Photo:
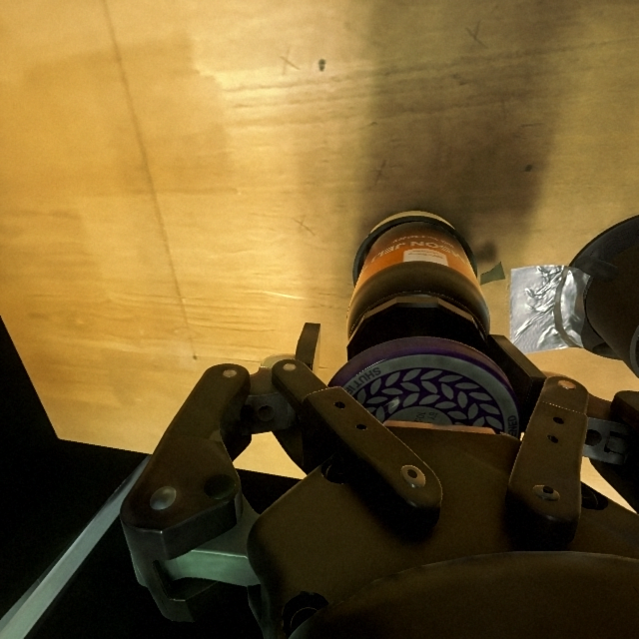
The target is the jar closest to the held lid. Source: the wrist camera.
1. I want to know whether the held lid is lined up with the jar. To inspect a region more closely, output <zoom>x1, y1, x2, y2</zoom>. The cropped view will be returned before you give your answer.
<zoom>270, 210, 600, 540</zoom>
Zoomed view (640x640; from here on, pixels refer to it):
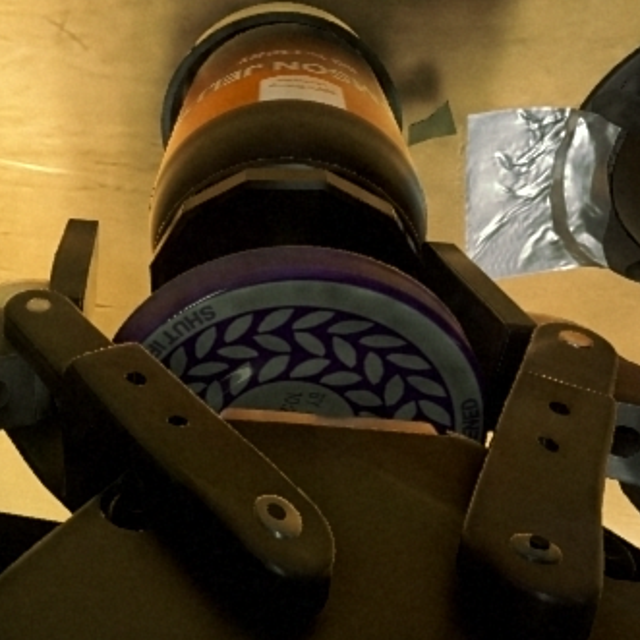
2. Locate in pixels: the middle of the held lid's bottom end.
(279, 410)
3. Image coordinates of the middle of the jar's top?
(282, 302)
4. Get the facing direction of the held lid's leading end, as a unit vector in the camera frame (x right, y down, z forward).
[0.07, -0.41, 0.91]
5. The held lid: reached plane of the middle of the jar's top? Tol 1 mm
No
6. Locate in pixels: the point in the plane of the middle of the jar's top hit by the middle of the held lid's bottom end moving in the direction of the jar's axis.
(279, 303)
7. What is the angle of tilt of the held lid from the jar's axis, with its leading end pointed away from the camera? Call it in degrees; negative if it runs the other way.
1
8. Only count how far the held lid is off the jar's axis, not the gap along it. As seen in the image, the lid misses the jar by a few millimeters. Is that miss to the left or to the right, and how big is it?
To the left, 0.7 mm
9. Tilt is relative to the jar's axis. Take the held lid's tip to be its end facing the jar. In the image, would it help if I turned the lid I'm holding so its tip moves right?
Yes
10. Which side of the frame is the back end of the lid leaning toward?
Right
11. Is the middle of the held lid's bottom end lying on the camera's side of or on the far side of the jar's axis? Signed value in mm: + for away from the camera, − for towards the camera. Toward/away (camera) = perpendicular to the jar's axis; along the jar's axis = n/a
0.4
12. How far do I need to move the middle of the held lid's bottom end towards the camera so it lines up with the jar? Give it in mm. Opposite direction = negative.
0.4
